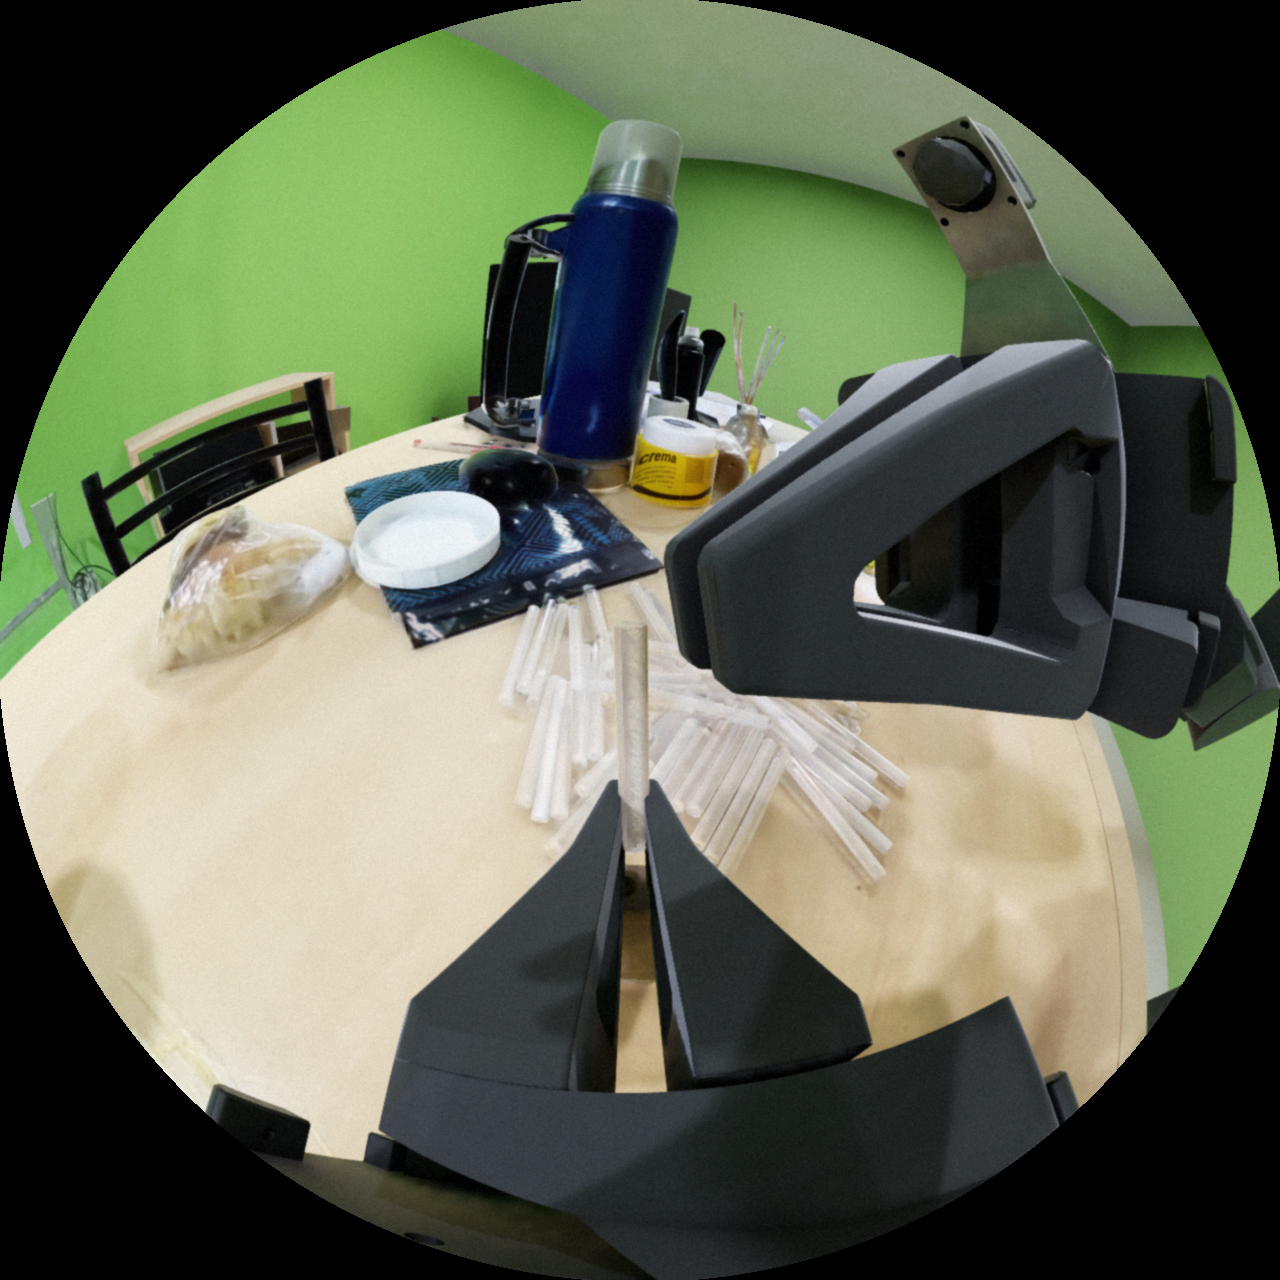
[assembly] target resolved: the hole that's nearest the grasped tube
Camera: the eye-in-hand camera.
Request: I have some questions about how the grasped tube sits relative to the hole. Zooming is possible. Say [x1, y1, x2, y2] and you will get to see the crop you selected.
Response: [530, 750, 730, 950]
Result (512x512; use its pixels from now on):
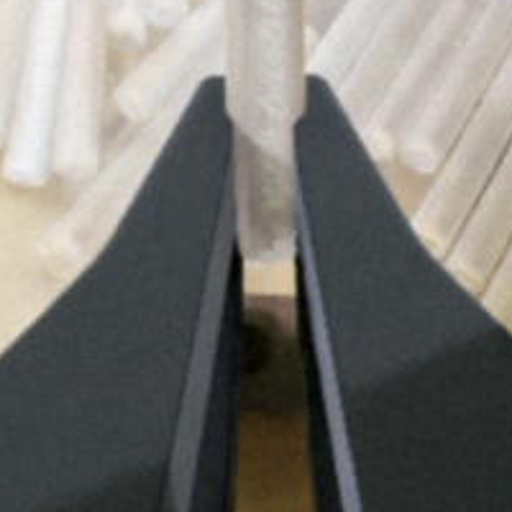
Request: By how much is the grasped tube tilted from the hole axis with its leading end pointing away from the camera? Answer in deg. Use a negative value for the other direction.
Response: -3.9
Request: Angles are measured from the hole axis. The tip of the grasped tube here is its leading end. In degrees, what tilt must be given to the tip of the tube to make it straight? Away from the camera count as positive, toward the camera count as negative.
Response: +3.9°
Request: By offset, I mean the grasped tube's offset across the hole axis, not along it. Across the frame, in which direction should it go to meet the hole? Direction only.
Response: left
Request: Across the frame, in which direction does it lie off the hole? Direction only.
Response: right
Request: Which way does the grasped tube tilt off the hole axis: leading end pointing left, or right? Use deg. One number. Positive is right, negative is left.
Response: +1.4
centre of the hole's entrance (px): (237,349)
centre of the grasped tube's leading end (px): (269,243)
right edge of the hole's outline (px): (275,349)
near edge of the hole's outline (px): (237,377)
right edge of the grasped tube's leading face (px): (306,242)
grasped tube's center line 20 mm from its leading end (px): (265,64)
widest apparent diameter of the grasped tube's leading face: 73 px
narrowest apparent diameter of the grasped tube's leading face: 45 px
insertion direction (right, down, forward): [-0.01, 0.96, 0.29]
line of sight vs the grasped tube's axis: 50.3 deg
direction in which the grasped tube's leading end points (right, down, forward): [0.02, 0.97, 0.23]
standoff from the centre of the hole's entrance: 0.0152 m
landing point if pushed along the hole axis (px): (268,346)
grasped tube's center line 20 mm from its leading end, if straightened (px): (271,72)
